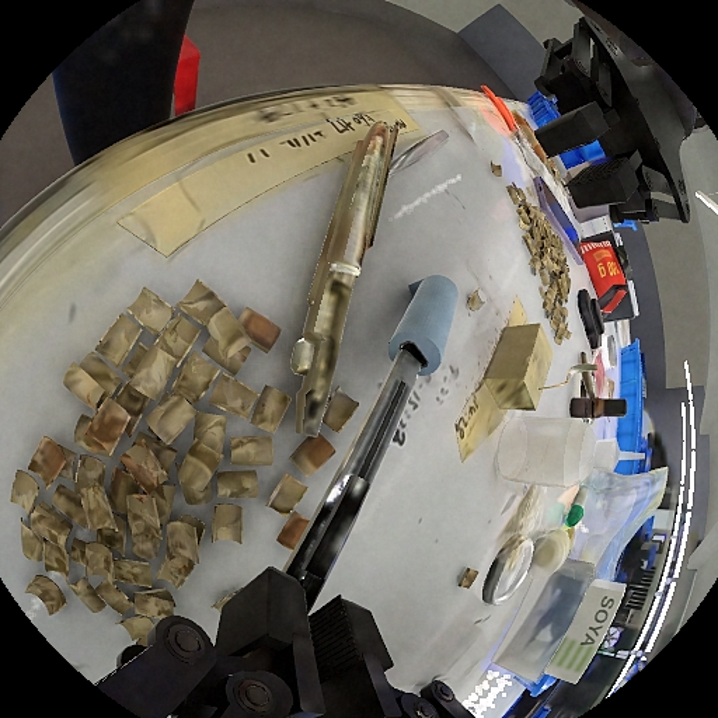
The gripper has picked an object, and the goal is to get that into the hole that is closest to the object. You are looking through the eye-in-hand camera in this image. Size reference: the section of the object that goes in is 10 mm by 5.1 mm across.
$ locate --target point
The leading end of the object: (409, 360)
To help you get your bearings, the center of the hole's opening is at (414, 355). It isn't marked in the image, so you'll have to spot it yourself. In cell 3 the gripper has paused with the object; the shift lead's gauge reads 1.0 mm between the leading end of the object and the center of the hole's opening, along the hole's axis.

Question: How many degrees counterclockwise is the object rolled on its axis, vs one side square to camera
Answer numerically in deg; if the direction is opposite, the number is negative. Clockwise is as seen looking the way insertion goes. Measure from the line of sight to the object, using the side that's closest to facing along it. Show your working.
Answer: Across its leading end, its midline runs from (399, 350) to (418, 368)
Square to the camera, that would run from (397, 354) to (422, 365)
So it's rolled about 26° clockwise
=> -26
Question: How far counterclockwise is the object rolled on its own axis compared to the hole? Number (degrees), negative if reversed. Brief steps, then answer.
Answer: Across its leading end, its midline runs from (399, 350) to (418, 368)
Matched to the hole, that would run from (401, 349) to (417, 369)
So it's rolled about 11° counterclockwise
=> +11
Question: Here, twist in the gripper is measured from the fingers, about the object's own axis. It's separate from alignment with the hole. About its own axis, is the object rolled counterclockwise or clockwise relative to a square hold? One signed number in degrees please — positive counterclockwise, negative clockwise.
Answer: +3
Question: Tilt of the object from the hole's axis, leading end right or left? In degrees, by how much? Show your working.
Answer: Leading end at (409, 360)
50 mm back along its center line: (353, 481)
If it were straight, that would be at (354, 480)
The difference has a component of 0.6 px left
At about 3.84 px/mm, that's 0.6 / 3.84 = 0.2 mm
Its back end leans asin(0.2 / 50) = 0° that way
=> 0°
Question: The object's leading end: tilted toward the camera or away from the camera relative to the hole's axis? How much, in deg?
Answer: 1° toward
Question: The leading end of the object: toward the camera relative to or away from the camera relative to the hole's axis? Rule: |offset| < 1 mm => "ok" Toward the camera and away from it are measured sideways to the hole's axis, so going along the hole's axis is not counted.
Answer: away
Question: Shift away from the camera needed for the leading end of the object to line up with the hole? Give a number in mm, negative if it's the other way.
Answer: -2.0
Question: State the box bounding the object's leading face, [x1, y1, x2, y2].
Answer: [397, 349, 421, 370]
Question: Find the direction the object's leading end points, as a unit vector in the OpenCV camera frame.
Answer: [0.40, -0.63, 0.67]
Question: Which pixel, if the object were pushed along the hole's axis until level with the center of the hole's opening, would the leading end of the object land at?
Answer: (410, 358)
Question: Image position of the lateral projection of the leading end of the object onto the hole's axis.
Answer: (413, 357)
